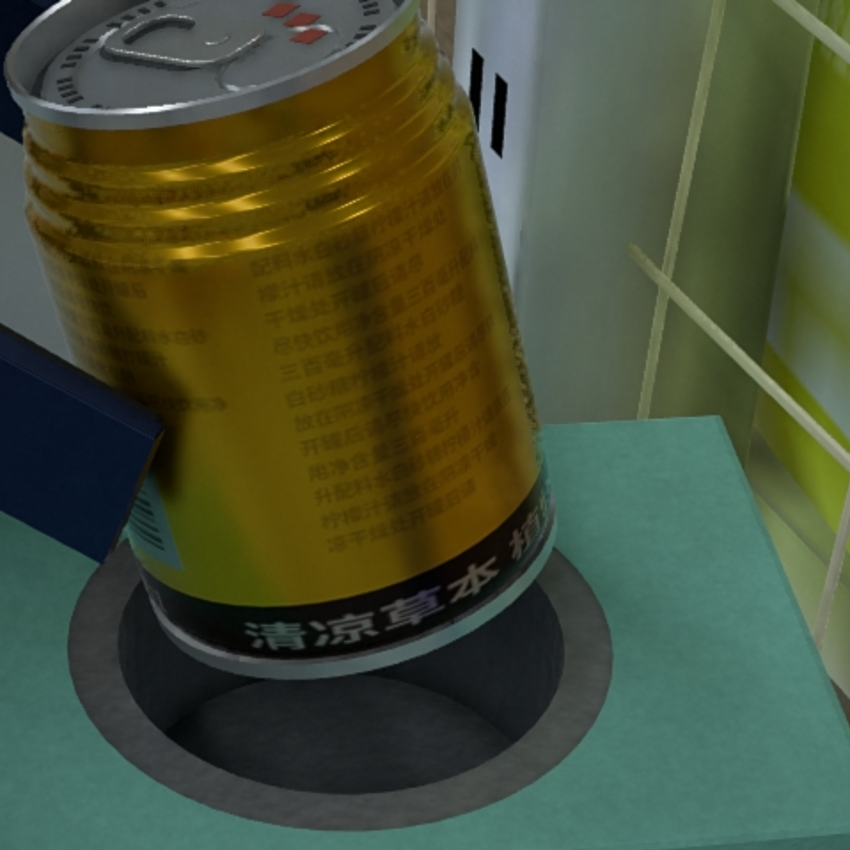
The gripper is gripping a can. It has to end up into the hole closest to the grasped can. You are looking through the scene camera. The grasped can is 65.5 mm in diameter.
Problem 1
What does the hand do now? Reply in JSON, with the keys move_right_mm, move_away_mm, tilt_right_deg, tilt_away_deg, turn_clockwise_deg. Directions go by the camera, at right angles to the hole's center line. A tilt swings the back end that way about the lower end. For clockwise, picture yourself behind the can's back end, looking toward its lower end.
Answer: {"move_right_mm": -1.4, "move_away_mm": -9.2, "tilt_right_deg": 15, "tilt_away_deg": -5, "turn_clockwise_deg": 0}

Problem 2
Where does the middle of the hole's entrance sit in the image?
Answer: (342, 638)

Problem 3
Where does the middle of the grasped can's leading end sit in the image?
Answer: (354, 553)

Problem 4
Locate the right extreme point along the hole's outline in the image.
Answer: (564, 647)

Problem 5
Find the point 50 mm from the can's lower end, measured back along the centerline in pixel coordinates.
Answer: (279, 275)

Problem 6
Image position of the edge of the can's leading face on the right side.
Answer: (557, 517)

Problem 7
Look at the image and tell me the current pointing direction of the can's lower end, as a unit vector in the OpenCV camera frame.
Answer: [0.19, 0.81, 0.55]

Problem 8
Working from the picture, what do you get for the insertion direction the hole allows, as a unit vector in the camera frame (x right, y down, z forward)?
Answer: [-0.07, 0.77, 0.63]

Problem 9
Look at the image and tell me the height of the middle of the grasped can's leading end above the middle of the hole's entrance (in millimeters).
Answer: 10 mm

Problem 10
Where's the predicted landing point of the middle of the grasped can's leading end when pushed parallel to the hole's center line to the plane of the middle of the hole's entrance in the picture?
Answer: (352, 601)
